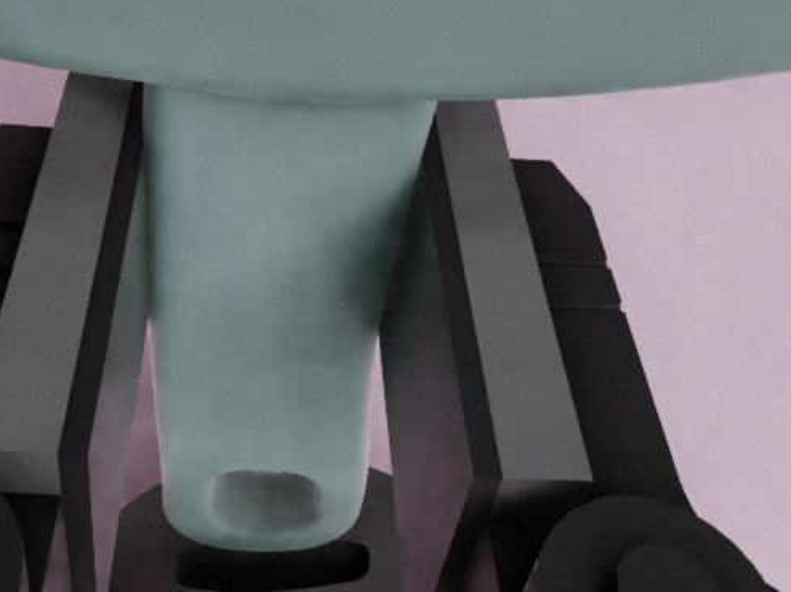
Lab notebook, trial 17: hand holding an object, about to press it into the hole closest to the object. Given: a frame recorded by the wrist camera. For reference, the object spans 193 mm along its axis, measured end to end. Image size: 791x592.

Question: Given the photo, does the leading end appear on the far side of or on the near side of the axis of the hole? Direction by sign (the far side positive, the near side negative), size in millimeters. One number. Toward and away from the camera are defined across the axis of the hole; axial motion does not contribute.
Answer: -0.4
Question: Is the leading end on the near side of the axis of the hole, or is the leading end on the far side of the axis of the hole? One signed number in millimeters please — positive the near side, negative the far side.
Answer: +0.4
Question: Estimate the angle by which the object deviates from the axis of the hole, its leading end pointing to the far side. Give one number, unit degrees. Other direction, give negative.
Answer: +32
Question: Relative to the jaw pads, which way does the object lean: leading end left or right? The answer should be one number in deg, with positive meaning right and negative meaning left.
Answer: +4
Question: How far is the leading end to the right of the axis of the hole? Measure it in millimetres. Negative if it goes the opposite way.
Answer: -0.6
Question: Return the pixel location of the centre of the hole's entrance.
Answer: [272, 564]
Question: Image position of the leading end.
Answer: [264, 522]
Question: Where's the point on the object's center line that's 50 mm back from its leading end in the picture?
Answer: [265, 288]
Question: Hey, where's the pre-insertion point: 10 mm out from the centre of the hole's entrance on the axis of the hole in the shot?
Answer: [267, 494]
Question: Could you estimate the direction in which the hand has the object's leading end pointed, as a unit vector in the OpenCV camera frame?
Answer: [-0.02, 0.67, 0.74]
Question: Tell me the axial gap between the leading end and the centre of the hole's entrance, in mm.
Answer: 6.5 mm
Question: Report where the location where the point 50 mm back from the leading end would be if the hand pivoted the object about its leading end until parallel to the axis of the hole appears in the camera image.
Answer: [240, 120]
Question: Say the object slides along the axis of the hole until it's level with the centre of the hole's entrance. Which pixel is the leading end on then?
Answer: [267, 567]
